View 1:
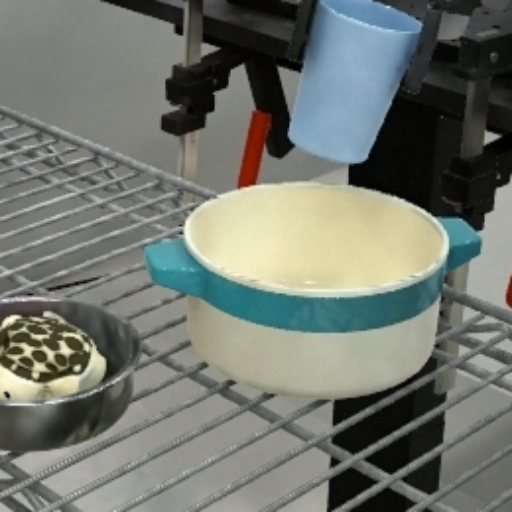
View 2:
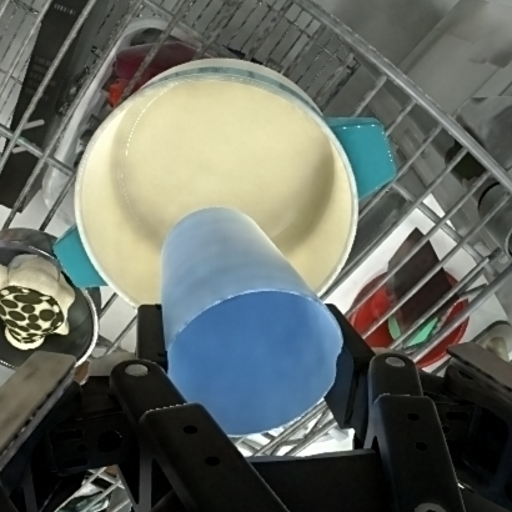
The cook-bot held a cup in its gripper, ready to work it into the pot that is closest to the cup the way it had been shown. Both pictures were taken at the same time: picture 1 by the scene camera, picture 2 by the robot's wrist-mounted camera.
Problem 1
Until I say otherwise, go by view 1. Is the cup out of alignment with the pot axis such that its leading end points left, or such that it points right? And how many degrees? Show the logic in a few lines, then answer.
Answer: Leading end at [326, 147]
50 mm back along its center line: [359, 47]
If it were straight, that would be at [332, 44]
The difference has a component of 27.3 px right
At about 2.24 px/mm, that's 27.3 / 2.24 = 12.2 mm
Its rear end leans asin(12.2 / 50) = 14° that way, so its leading end points left
Answer: 14° left

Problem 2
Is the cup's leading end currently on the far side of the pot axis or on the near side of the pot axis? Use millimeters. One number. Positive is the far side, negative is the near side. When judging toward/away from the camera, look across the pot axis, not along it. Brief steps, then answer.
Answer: View 1: leading end at [326, 147], pot at [315, 231]
View 2: leading end at [213, 254], pot at [214, 218]
Let g be the gap along the axis, d the offset away from view 1's camera, and s the offset to the right in view 1
s ≈ 3.0 mm
In view 1 it looks 39.5 mm out along the axis: 0.91 g + 0.41 d = 39.5
In view 2 it looks 12.6 mm out along the axis: 0.45 g - 0.87 d - 0.18 s = 12.6
Solving: g = 40.7 mm, d = 6.0 mm
Answer: 6.0

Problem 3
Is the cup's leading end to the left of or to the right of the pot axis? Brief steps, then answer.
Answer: Leading end at [326, 147], pot at [315, 231]
Gap along the axis ≈ 40.6 mm
Pushed straight in, it lands at [321, 227]
Its miss has a component of 6.4 px right
Scale that way ≈ 2.13 px/mm
Offset = 6.4 / 2.13 = 3.0 mm
Answer: Right

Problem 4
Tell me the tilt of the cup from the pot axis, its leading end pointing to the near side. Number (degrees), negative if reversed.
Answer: 2

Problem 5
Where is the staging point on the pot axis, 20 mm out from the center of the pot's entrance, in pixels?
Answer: [317, 193]

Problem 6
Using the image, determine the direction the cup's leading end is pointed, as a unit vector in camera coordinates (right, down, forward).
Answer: [-0.24, 0.89, 0.38]

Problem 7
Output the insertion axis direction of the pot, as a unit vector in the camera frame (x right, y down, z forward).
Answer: [0.00, 0.92, 0.39]

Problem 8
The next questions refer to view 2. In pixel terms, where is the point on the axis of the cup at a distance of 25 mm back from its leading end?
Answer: [226, 289]

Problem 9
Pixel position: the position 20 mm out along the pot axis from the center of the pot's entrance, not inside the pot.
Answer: [210, 241]

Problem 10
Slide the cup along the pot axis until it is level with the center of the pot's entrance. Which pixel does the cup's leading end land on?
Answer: [220, 205]
